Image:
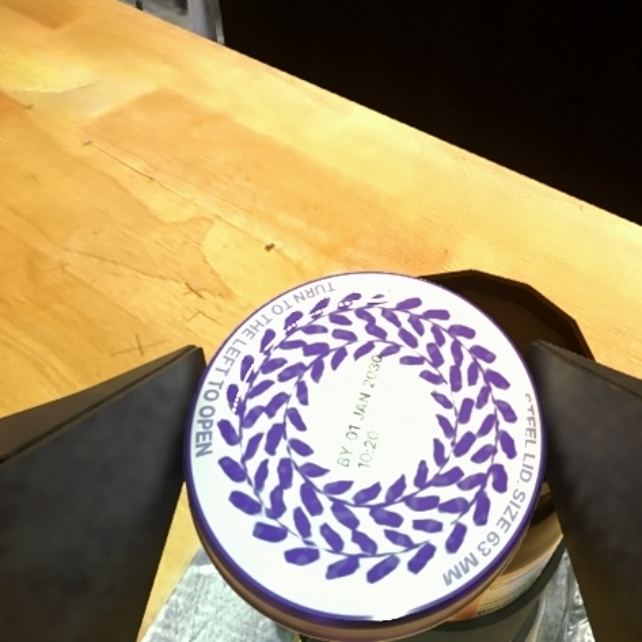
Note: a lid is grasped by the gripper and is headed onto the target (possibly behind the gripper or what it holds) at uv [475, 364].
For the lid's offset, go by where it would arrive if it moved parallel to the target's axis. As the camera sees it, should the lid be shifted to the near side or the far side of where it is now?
the far side
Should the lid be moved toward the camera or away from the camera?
away from the camera
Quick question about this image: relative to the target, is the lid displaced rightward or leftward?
It's displaced leftward.
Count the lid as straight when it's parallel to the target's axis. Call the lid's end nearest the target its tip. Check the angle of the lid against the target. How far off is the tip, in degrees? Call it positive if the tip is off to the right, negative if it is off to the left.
-2.4°
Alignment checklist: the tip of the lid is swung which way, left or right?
left
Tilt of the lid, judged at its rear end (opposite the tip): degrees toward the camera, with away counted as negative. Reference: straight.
3.5°
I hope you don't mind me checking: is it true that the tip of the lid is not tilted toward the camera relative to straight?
Yes
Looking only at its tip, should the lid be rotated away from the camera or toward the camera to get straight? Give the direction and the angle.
Toward the camera, 3.5°
